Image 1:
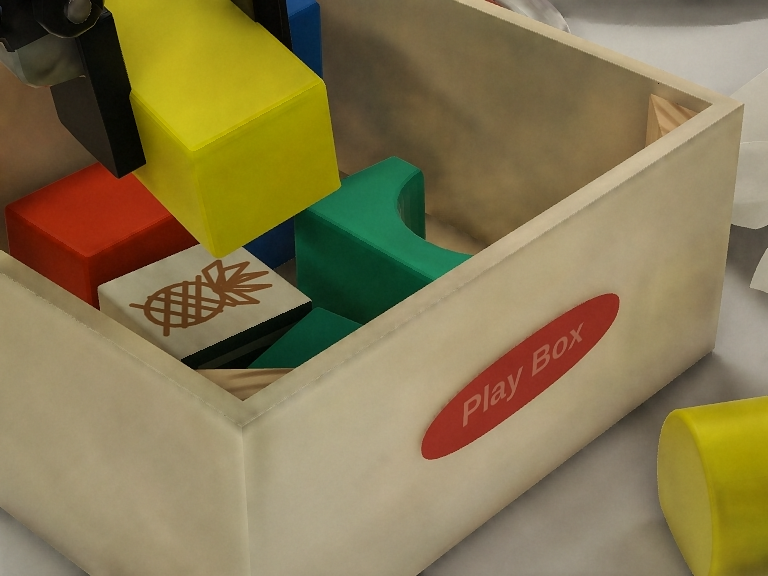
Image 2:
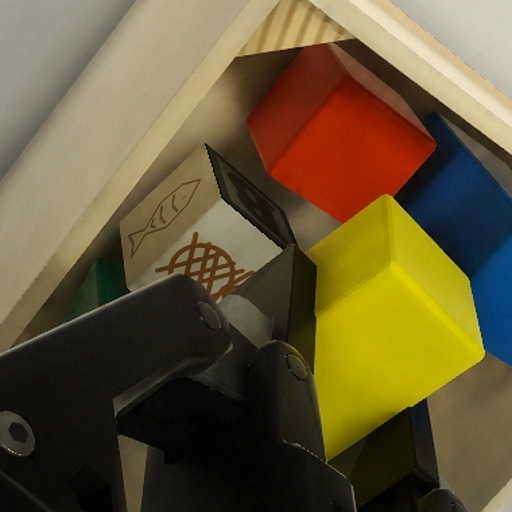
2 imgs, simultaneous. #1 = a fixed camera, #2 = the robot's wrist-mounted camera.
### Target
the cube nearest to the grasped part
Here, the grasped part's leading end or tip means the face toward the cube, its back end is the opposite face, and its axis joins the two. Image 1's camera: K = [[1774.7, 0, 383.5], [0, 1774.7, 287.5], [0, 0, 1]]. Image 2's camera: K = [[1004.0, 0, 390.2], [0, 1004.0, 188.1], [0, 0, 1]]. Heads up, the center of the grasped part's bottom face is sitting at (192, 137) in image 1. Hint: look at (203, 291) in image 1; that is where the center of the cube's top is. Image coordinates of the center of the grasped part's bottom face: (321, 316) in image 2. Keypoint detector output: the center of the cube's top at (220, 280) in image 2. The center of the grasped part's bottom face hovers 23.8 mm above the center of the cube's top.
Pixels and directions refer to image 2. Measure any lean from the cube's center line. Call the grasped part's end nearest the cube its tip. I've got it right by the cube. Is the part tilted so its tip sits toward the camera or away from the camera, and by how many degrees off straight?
Tip away from the camera, 5.4°
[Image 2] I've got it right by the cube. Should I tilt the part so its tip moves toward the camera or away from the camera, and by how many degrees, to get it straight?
Tip toward the camera, 5.4°
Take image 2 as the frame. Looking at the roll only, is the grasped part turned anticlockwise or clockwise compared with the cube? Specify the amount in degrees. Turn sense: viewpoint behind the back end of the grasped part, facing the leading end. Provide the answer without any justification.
Clockwise, 0.3°
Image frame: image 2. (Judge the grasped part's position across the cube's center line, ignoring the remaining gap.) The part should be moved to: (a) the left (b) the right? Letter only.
a
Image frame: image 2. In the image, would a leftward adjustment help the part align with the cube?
Yes
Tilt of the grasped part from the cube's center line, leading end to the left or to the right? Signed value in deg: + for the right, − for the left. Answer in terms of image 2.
13.4
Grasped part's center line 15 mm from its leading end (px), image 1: (181, 80)
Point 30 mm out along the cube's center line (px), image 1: (192, 158)
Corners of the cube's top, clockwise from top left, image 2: (122, 288), (222, 197), (312, 272), (218, 357)
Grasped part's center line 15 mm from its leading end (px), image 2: (320, 357)
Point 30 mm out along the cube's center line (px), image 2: (243, 358)
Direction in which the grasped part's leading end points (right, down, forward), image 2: [-0.06, -0.45, 0.89]
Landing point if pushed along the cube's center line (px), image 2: (296, 258)
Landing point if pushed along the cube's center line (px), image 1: (201, 239)
